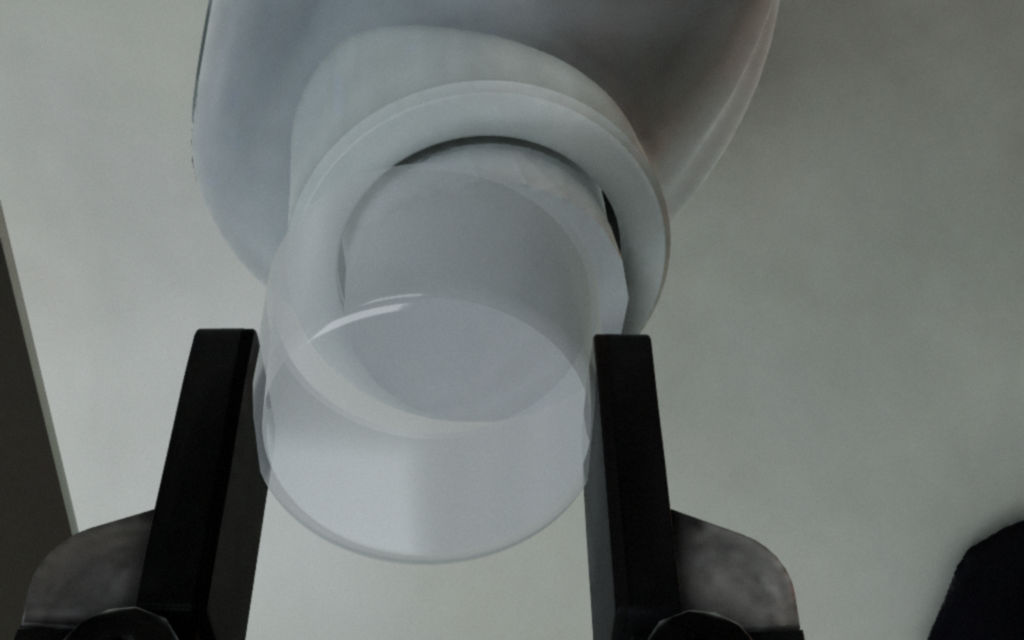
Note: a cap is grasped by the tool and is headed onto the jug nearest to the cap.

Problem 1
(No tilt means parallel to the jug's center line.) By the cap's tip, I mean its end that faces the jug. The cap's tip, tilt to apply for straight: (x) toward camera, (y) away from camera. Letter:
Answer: y
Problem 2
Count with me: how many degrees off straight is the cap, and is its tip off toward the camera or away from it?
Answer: 3 degrees, toward the camera.
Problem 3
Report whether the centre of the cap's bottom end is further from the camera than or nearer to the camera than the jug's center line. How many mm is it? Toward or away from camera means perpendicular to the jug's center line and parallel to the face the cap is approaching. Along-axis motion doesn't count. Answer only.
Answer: 3.0 mm nearer
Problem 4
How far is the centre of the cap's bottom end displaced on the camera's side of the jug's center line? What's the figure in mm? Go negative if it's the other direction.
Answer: +3.0
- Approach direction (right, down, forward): [-0.09, -0.54, 0.84]
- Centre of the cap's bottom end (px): [433, 310]
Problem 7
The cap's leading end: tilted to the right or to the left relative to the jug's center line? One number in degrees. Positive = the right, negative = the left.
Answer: +4
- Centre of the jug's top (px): [487, 310]
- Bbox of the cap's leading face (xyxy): [267, 162, 598, 436]
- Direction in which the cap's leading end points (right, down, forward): [-0.02, -0.59, 0.81]
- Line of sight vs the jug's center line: 33°
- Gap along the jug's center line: 3.5 mm
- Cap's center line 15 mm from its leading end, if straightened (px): [436, 374]
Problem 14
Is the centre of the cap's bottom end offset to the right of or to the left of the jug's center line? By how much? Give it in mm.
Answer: 7.5 mm left
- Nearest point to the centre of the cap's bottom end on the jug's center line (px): [489, 323]
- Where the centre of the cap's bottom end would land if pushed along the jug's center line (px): [432, 297]
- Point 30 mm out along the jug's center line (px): [504, 444]
